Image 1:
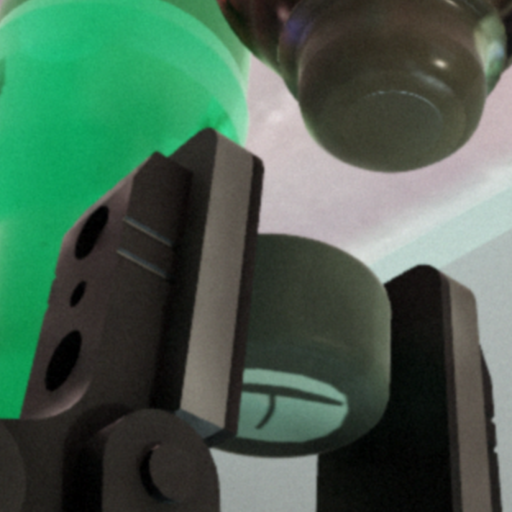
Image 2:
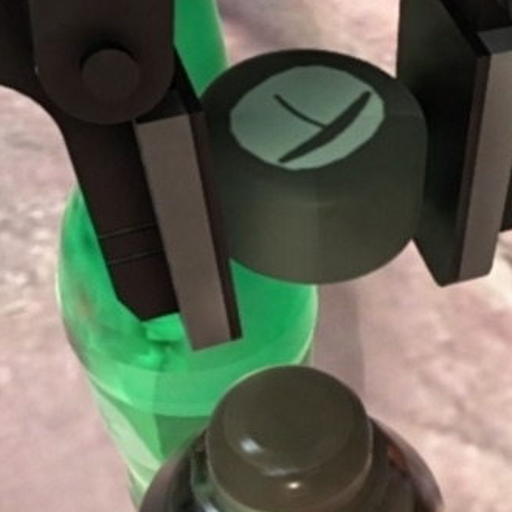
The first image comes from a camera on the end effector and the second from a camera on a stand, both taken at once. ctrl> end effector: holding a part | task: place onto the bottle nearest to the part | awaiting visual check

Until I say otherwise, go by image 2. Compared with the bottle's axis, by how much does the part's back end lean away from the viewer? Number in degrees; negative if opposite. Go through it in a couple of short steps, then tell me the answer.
Leading end at (311, 211)
10 mm back along its center line: (308, 151)
If it were straight, that would be at (308, 150)
The difference has a component of 0.6 px toward the viewer
At about 5.33 px/mm, that's 0.6 / 5.33 = 0.1 mm
Its back end leans asin(0.1 / 10) = 1° that way, so its leading end points away from the viewer
=> -1

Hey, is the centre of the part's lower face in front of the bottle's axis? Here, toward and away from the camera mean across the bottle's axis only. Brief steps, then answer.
Image 2: leading end at (311, 211), bottle at (288, 414)
Image 1: leading end at (274, 300), bottle at (391, 128)
Let g be the gap along the axis, d the offset away from image 2's camera, and s the offset to the right in image 2
s ≈ 5.3 mm
In image 2 it looks 27.1 mm out along the axis: 0.59 g + 0.81 d - 0.02 s = 27.1
In image 1 it looks -14.5 mm across the axis (right is positive): -0.88 d - 0.48 s = -14.5
Solving: g = 27.5 mm, d = 13.6 mm
=> No
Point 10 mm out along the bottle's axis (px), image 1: (391, 183)
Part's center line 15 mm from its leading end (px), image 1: (268, 405)
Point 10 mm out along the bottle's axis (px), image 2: (284, 373)
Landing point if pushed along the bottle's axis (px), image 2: (317, 343)
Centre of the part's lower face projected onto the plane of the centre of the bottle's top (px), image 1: (286, 140)

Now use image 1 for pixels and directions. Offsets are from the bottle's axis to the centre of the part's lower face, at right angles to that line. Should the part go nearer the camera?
Yes
